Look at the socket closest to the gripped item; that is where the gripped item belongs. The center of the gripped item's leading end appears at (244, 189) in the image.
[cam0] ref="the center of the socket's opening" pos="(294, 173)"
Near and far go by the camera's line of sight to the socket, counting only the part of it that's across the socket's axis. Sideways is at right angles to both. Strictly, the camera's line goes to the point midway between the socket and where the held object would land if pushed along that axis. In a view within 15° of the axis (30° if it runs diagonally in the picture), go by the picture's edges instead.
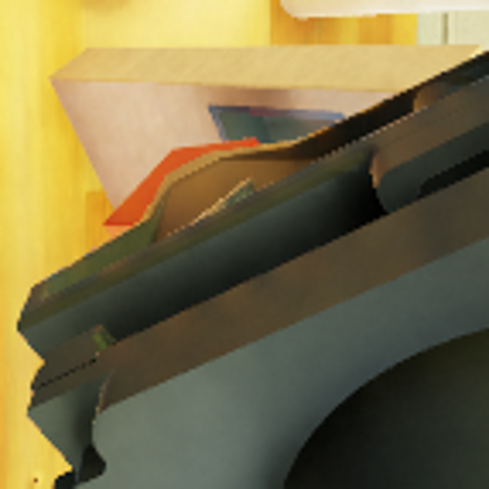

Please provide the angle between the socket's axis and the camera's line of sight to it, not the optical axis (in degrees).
53
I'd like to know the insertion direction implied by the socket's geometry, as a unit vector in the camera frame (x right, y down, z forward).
[0.60, -0.55, 0.58]
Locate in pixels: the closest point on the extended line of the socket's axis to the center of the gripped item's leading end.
(268, 202)
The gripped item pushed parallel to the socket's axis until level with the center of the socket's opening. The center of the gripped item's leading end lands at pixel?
(271, 161)
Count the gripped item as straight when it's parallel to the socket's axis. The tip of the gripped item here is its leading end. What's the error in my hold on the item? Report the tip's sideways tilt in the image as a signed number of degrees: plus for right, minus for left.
-3°
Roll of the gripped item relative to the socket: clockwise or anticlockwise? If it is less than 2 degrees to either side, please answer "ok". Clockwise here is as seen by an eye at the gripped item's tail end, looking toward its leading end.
Anticlockwise
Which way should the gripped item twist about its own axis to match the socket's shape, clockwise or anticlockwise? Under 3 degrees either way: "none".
Clockwise
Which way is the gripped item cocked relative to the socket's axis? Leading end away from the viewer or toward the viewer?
Toward
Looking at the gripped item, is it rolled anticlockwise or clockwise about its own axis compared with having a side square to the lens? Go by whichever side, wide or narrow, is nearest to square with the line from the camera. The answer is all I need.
Clockwise
